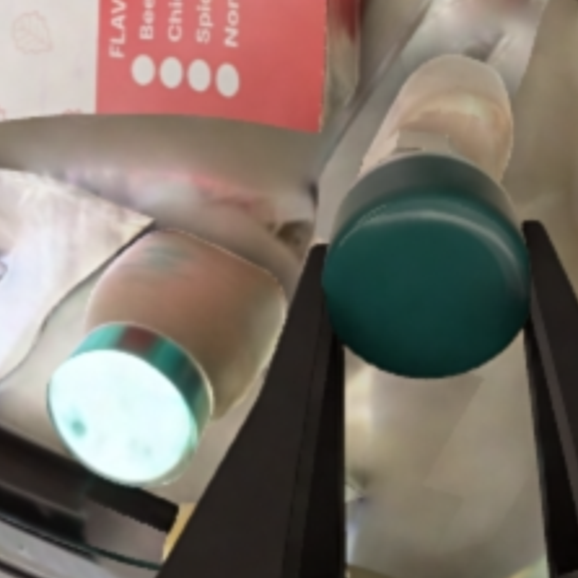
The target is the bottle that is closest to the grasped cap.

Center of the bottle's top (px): (416, 209)
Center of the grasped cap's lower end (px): (425, 239)
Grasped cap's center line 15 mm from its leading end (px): (427, 276)
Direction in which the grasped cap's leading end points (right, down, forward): [0.00, -0.35, 0.94]
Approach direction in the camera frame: [0.04, -0.26, 0.97]
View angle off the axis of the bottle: 17.4°
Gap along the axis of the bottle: 0.0283 m
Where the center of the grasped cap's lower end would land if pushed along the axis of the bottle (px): (426, 197)
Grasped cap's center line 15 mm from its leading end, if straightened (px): (424, 268)

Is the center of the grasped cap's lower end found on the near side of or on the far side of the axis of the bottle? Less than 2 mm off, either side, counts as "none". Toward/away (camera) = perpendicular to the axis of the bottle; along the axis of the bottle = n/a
Near side

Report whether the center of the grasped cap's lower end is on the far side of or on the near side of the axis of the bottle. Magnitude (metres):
Near side, 0.0031 m

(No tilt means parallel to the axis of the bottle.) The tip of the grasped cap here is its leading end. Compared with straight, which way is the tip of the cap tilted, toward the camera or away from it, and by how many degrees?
Toward the camera, 5.4°

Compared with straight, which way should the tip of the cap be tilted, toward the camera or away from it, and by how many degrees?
Away from the camera, 5.4°
